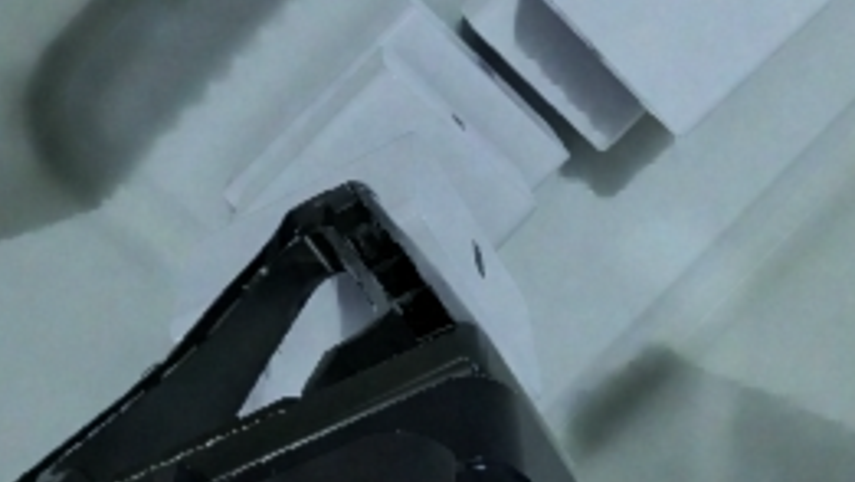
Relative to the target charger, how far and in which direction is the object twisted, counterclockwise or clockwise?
It's twisted 16° clockwise.
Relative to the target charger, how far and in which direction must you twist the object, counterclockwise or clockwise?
Twist it 16° counterclockwise.
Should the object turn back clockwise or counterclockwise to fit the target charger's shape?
counterclockwise
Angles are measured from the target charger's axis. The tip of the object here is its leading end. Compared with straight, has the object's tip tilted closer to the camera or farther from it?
Closer to the camera.
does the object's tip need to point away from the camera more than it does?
yes
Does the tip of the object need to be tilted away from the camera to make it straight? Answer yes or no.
yes
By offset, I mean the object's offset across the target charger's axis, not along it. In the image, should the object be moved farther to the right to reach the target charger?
Yes
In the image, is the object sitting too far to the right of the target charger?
No
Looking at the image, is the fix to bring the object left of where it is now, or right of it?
The fix is to bring it right.
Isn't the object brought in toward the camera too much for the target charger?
No
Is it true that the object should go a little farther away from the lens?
No
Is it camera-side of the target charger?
No.
